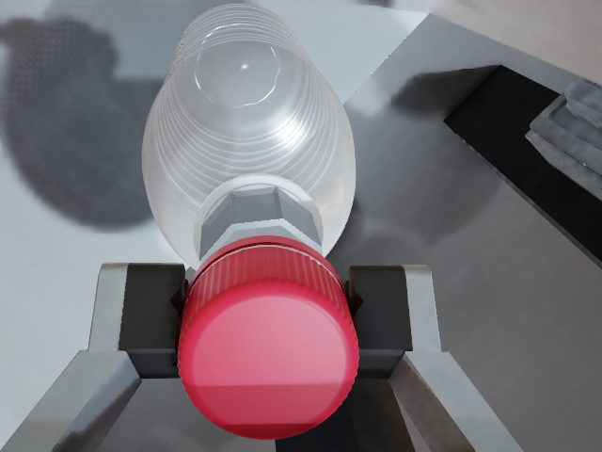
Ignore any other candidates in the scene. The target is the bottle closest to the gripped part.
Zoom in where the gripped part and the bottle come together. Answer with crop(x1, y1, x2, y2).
crop(110, 130, 390, 410)
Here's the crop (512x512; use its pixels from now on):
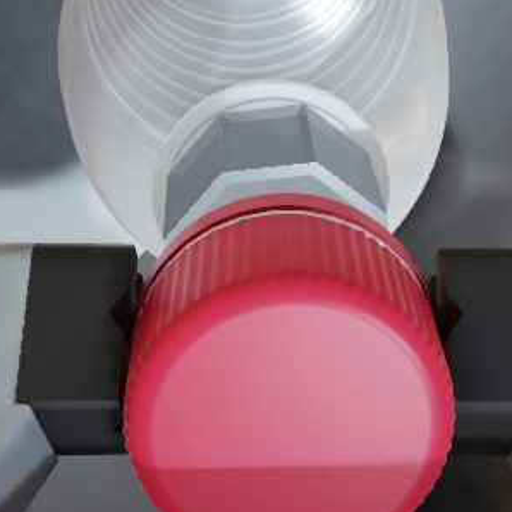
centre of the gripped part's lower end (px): (284, 331)
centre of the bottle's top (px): (280, 268)
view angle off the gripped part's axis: 25.3°
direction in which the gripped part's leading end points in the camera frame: [-0.08, -0.31, 0.95]
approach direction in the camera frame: [-0.10, -0.40, 0.91]
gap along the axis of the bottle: 6.1 mm
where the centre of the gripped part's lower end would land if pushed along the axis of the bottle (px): (281, 303)

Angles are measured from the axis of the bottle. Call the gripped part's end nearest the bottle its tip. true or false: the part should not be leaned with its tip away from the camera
true

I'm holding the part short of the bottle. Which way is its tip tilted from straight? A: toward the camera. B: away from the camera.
B

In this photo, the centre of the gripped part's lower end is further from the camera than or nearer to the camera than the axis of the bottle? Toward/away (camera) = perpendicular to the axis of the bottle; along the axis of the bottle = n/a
further

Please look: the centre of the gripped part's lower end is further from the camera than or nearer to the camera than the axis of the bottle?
further
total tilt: 5.9°
